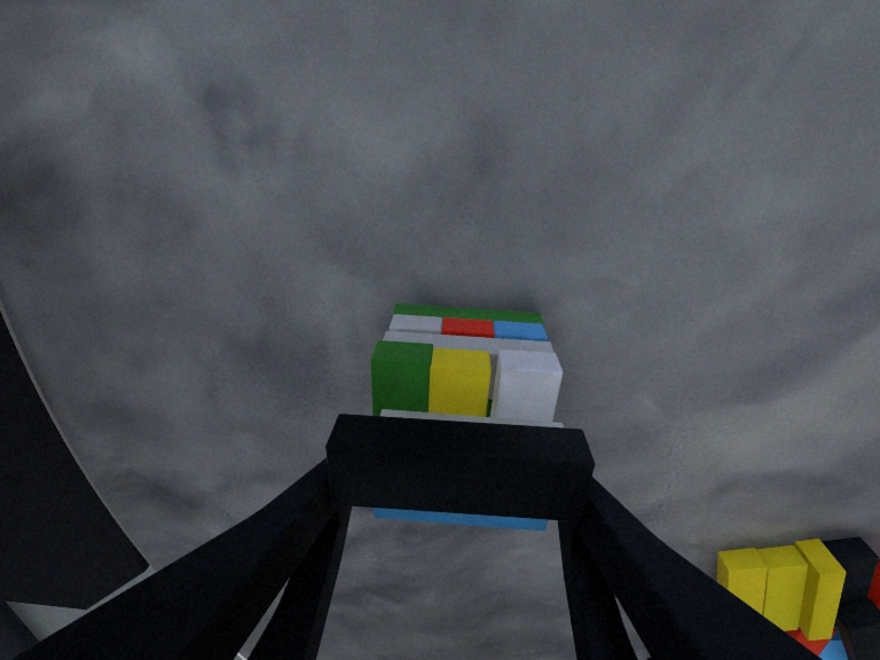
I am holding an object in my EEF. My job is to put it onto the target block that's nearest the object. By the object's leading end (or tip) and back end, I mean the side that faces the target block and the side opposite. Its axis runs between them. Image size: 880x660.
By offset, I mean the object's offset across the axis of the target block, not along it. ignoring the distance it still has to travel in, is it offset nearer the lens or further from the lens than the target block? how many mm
nearer the lens, 3.0 mm
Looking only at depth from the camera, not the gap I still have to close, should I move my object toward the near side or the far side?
Toward the far side.
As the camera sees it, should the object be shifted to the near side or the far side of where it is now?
the far side
